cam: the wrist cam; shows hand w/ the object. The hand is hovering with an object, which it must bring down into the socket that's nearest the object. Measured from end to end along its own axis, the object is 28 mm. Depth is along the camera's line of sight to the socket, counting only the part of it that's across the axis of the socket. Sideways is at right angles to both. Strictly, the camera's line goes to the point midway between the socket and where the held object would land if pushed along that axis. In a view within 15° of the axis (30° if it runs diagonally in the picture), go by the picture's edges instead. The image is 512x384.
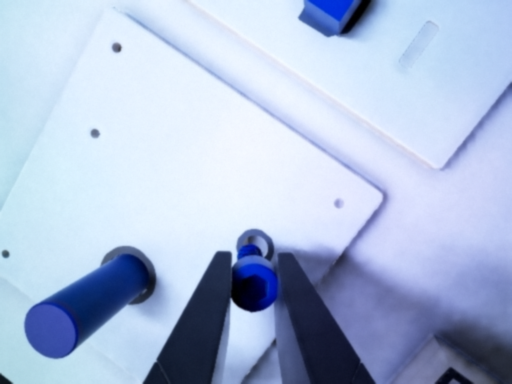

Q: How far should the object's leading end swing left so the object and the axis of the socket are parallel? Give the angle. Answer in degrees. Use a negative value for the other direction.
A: -10

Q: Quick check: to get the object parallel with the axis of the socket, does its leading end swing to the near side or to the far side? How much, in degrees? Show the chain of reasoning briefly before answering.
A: Leading end at (249, 256)
20 mm back along its center line: (252, 277)
If it were straight, that would be at (235, 278)
The difference has a component of 9.5 px to the near side
At about 3.47 px/mm, that's 9.5 / 3.47 = 2.7 mm
Its rear end leans asin(2.7 / 20) = 8° that way, so its leading end points to the far side
So: 8 degrees to the near side

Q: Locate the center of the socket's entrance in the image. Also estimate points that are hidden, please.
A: (255, 248)

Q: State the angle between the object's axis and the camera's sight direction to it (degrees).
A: 16

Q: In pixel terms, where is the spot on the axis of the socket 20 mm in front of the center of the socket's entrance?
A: (243, 267)

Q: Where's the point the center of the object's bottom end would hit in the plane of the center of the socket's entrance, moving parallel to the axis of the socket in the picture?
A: (254, 248)
